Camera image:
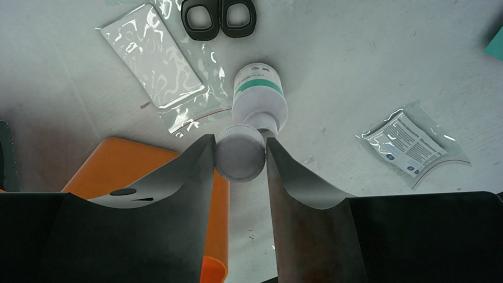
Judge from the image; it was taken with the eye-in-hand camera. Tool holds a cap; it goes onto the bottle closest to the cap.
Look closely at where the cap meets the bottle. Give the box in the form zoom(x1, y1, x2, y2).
zoom(180, 50, 320, 190)
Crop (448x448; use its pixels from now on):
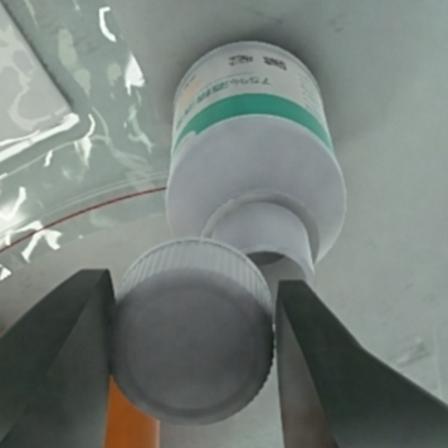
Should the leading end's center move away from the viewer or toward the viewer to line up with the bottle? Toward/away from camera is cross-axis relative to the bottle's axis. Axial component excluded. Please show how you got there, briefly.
Leading end at (194, 312), bottle at (263, 289)
Gap along the axis ≈ 30.4 mm
Pushed straight on, it lands at (195, 227)
Its miss has a component of 64.8 px toward the viewer
Scale that way ≈ 3.99 px/mm
Offset = 64.8 / 3.99 = 16.2 mm
Answer: away
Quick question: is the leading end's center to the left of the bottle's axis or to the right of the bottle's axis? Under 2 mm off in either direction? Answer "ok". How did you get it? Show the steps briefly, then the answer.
Leading end at (194, 312), bottle at (263, 289)
Gap along the axis ≈ 30.4 mm
Pushed straight on, it lands at (195, 227)
Its miss has a component of 65.1 px to the left
Scale that way ≈ 4.71 px/mm
Offset = 65.1 / 4.71 = 13.8 mm
Answer: left
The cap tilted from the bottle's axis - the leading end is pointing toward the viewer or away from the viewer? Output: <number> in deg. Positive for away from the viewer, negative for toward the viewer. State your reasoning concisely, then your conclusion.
If it were straight, the cap would be seen about 35° from end-on
It's seen about 18° from end-on
Its back end leans 35 - 18 = 17° toward the viewer, so its leading end points away from the viewer
Answer: +17
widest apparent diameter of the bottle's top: 106 px
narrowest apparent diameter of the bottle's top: 87 px
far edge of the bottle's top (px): (264, 332)
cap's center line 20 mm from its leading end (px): (189, 351)
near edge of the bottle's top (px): (262, 244)
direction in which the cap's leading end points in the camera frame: [0.00, -0.29, 0.96]
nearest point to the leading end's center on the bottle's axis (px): (271, 379)
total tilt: 17 deg
